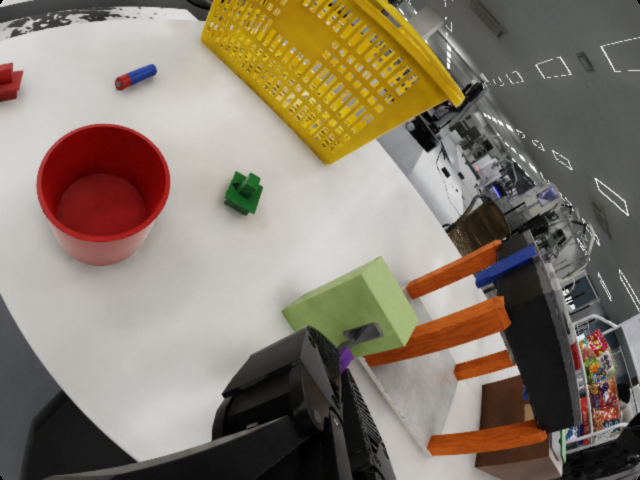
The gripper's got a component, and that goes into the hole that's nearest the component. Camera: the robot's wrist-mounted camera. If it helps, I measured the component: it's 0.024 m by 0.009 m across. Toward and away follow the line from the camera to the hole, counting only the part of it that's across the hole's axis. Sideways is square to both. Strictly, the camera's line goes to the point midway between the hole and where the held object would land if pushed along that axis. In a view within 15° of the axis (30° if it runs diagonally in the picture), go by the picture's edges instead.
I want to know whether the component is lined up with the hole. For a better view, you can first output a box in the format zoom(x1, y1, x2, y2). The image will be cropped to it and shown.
zoom(300, 290, 400, 390)
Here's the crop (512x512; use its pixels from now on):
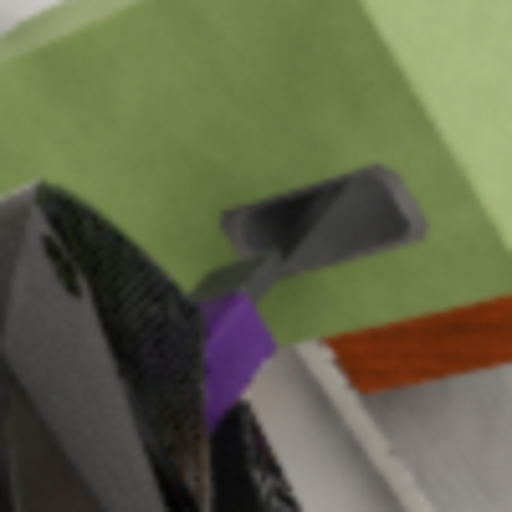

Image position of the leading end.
[258, 257]

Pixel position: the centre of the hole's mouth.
[319, 226]

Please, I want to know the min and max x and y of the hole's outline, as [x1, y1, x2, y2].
[229, 171, 417, 275]

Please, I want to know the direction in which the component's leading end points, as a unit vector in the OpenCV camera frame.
[0.52, -0.24, 0.82]

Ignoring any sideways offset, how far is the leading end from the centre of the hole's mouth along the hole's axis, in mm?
2.3 mm

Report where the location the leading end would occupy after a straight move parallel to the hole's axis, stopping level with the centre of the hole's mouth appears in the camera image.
[267, 247]

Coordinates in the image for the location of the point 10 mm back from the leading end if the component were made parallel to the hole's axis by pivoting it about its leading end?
[218, 303]

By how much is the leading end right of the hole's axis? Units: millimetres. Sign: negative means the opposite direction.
-3.5

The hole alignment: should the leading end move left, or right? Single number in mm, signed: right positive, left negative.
+3.5

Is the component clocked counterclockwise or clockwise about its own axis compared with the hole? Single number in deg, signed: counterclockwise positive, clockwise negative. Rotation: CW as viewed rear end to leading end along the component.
+1

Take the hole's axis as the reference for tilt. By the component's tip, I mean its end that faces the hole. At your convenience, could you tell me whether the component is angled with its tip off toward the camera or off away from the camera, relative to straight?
Away

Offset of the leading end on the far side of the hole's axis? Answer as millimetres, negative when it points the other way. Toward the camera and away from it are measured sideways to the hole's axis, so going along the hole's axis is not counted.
+8.9

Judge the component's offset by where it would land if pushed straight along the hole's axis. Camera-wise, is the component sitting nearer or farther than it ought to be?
farther
